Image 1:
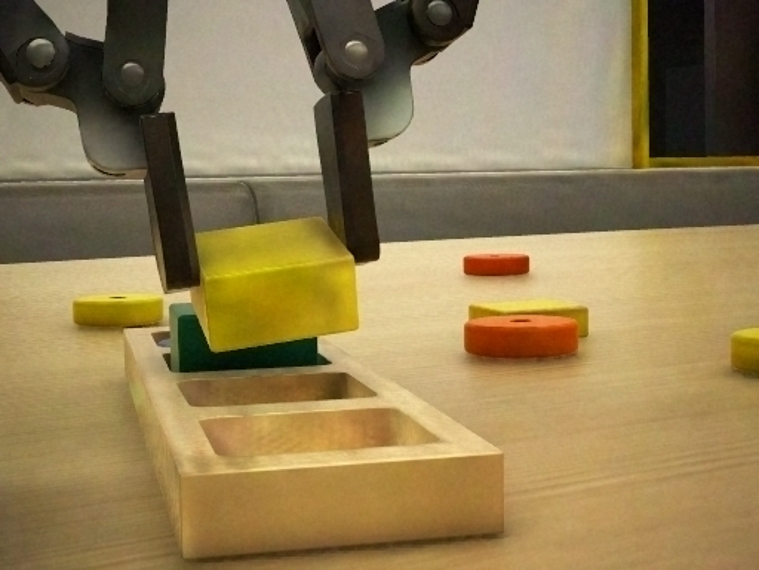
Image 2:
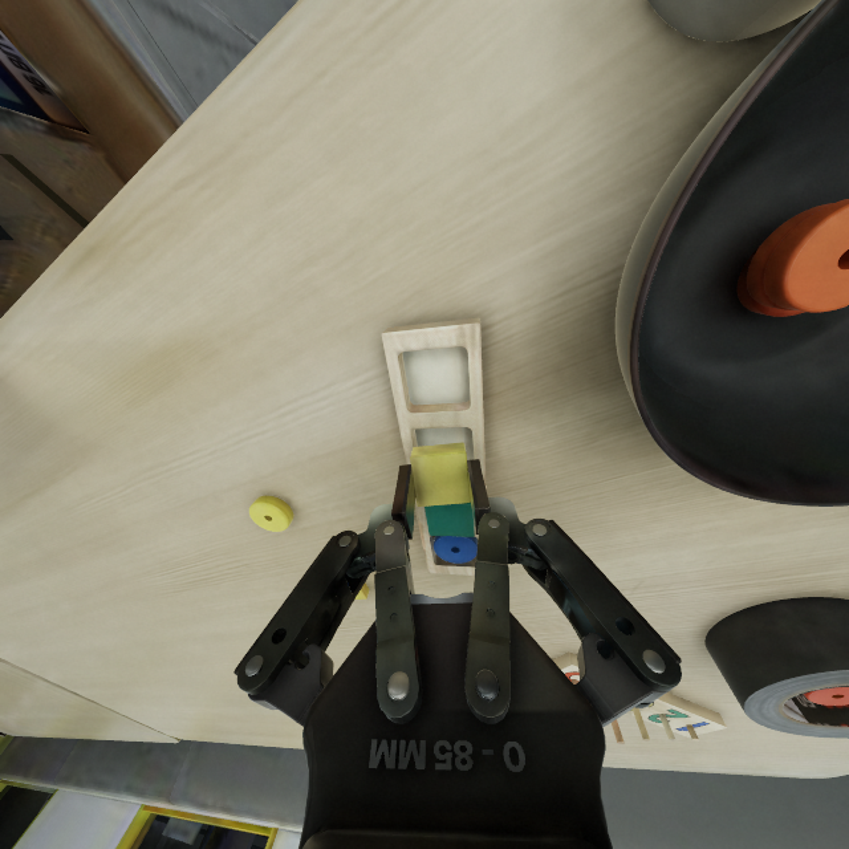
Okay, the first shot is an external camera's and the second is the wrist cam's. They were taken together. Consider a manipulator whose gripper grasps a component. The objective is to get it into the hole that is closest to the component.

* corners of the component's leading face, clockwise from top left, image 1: [191, 304], [327, 284], [361, 331], [211, 355]
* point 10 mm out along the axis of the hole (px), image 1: [272, 342]

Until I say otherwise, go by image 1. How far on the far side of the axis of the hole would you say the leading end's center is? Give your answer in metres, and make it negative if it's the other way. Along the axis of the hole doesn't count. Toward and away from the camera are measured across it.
0.000
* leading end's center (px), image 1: [273, 317]
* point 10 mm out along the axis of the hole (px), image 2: [442, 462]
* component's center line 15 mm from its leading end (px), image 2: [440, 479]
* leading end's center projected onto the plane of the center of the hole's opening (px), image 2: [443, 453]

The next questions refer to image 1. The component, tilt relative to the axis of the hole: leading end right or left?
right

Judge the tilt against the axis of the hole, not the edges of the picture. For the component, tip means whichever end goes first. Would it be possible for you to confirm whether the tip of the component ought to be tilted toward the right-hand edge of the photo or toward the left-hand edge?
It ought to be tilted toward the left-hand edge.
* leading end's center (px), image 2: [441, 468]
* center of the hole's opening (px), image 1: [273, 388]

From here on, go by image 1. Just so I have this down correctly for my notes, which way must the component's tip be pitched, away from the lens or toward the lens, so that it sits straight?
Toward
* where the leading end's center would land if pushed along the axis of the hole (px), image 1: [275, 387]
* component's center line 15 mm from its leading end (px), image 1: [266, 252]

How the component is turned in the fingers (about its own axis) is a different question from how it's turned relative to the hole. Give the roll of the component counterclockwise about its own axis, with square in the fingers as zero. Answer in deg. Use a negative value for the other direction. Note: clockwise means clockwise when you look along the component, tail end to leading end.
1
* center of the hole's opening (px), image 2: [443, 453]
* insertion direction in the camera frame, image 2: [0.13, -0.50, 0.85]

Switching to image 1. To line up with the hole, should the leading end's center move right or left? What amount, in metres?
0.000 m

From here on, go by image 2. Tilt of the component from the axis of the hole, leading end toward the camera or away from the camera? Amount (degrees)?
away, 15 deg

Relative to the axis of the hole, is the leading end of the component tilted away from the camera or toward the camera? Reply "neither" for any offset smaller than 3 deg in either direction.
away
